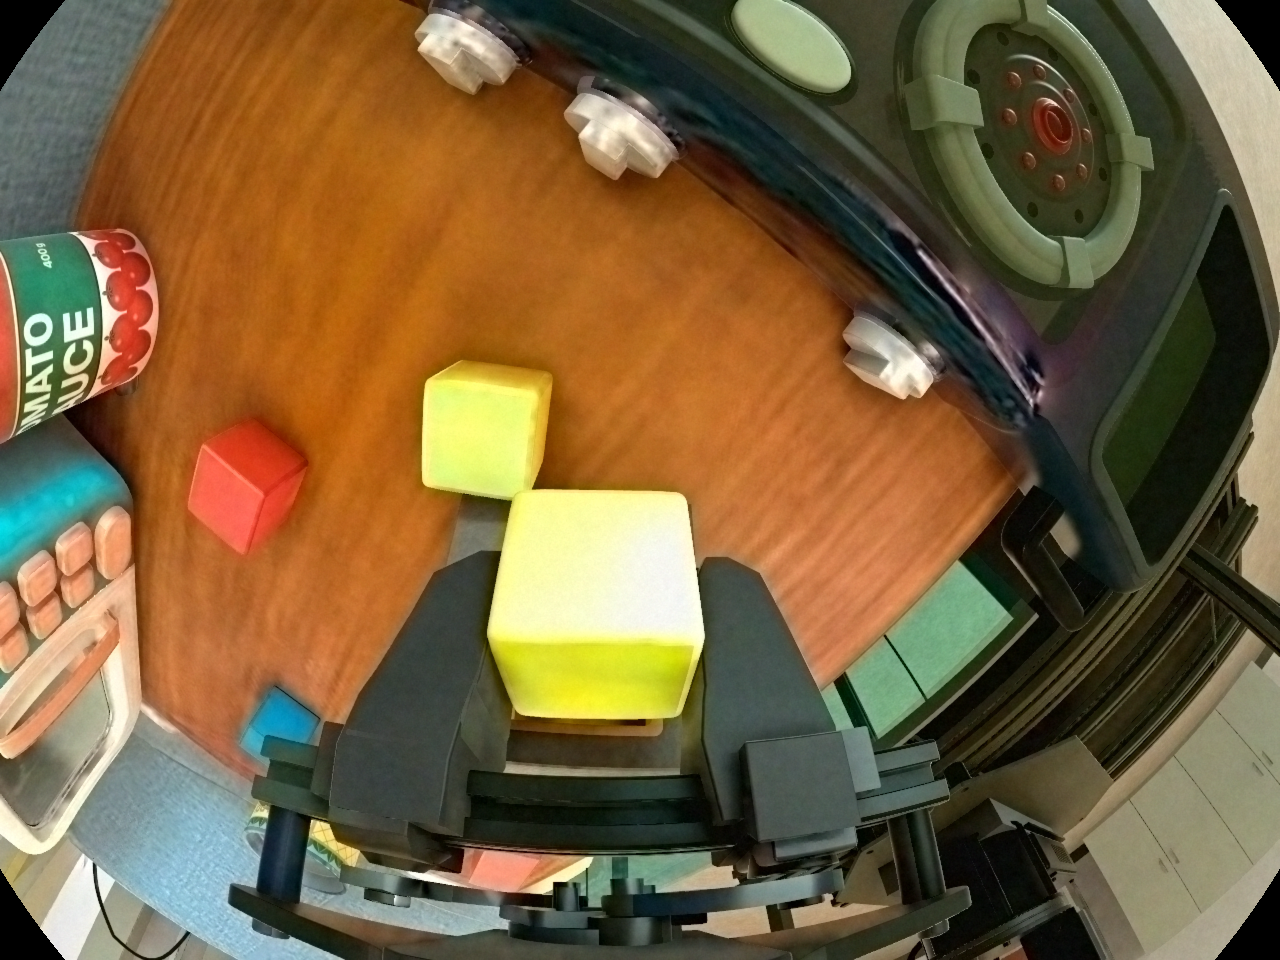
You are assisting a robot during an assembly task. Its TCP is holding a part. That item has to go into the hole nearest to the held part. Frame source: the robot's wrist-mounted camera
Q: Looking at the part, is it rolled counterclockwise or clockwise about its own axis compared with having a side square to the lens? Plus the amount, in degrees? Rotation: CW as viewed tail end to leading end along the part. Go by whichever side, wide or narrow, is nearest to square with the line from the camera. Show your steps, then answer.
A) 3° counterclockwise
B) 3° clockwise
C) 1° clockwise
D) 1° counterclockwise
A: Across its leading end, its midline runs from [523, 649] to [675, 650]
Square to the camera, that would run from [523, 652] to [675, 647]
So it's rolled about 3° clockwise
=> B
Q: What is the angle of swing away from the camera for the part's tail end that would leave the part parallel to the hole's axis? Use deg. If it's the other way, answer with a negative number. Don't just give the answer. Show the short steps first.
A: Leading end at [599, 651]
20 mm back along its center line: [597, 590]
If it were straight, that would be at [598, 605]
The difference has a component of 15.1 px away from the camera
At about 5.56 px/mm, that's 15.1 / 5.56 = 2.7 mm
Its tail end leans asin(2.7 / 20) = 8° that way, so its leading end points toward the camera
=> -8
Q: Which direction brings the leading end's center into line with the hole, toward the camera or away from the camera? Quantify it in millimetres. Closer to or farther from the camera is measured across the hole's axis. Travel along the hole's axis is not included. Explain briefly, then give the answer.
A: Leading end at [599, 651], hole at [578, 655]
Gap along the axis ≈ 18.1 mm
Pushed straight in, it lands at [599, 680]
Its miss has a component of 25.8 px toward the camera
Scale that way ≈ 4.12 px/mm
Offset = 25.8 / 4.12 = 6.3 mm
=> away, 6.3 mm
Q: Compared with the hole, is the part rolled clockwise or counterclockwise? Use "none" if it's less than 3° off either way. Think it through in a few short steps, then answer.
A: Across its leading end, its midline runs from [523, 649] to [675, 650]
Matched to the hole, that would run from [523, 647] to [676, 652]
So it's rolled about 1° counterclockwise
=> none
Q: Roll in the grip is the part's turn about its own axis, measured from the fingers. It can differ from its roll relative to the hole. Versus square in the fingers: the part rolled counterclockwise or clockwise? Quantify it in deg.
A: clockwise, 1°
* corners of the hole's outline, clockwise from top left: [515, 589], [650, 595], [652, 726], [499, 718]
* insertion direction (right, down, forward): [-0.06, 0.65, 0.76]
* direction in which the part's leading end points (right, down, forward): [-0.04, 0.75, 0.67]
